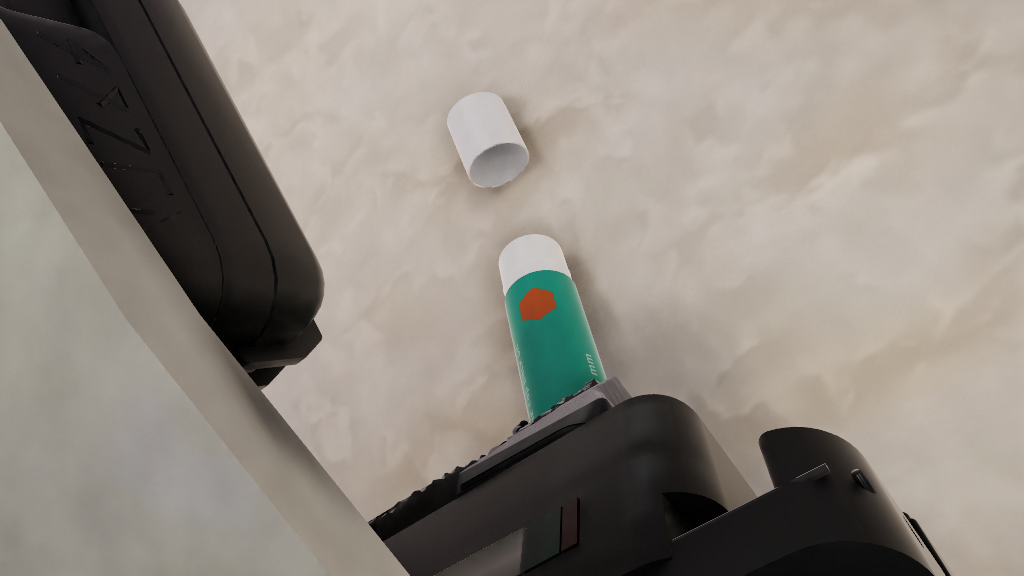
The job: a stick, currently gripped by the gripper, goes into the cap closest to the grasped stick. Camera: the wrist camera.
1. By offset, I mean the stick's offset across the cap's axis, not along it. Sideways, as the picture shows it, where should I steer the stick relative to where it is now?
Further right
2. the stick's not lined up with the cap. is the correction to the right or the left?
to the right
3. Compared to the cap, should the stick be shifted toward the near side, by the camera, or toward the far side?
Toward the far side, 0.7 mm.
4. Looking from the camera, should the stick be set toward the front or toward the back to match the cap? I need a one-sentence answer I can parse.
It should be set toward the back.
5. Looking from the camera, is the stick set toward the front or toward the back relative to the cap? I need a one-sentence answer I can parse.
It is set toward the front.
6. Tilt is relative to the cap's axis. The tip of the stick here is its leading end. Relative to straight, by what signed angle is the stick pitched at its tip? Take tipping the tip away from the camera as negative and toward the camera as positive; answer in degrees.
-20°
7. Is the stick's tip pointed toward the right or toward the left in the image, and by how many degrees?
Toward the right, 6°
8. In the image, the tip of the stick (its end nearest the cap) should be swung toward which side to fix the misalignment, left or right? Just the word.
left
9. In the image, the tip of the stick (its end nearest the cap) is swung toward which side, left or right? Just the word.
right
